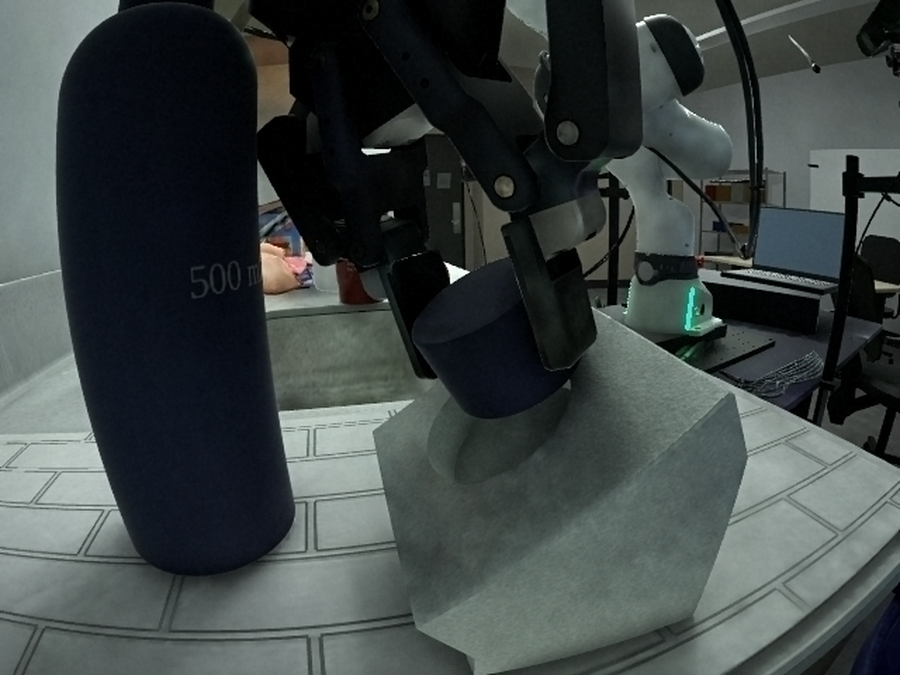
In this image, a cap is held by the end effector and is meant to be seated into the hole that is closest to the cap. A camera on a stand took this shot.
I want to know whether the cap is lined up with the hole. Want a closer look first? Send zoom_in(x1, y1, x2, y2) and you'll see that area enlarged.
zoom_in(360, 200, 690, 530)
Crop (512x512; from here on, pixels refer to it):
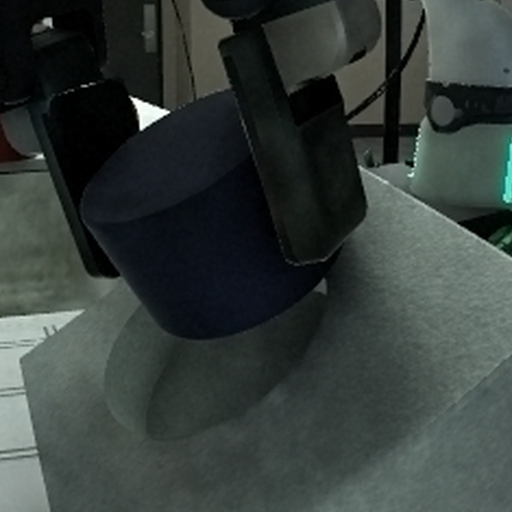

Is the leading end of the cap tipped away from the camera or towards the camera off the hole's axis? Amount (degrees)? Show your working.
Leading end at [246, 261]
20 mm back along its center line: [198, 181]
If it were straight, that would be at [193, 185]
The difference has a component of 1.2 px away from the camera
At about 2.44 px/mm, that's 1.2 / 2.44 = 0.5 mm
Its rear end leans asin(0.5 / 20) = 1° that way, so its leading end points towards the camera
Answer: towards, 1 degree

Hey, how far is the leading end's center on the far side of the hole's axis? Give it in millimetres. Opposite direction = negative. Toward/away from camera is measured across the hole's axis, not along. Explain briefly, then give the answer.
Leading end at [246, 261], hole at [208, 329]
Gap along the axis ≈ 1.5 mm
Pushed straight in, it lands at [250, 267]
Its miss has a component of 25.6 px away from the camera
Scale that way ≈ 3.01 px/mm
Offset = 25.6 / 3.01 = 8.5 mm
Answer: +8.5
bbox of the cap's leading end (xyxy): [152, 193, 348, 343]
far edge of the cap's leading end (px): [212, 223]
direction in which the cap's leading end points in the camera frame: [0.50, 0.76, 0.41]
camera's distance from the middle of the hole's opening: 13.2 cm
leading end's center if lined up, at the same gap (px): [204, 324]
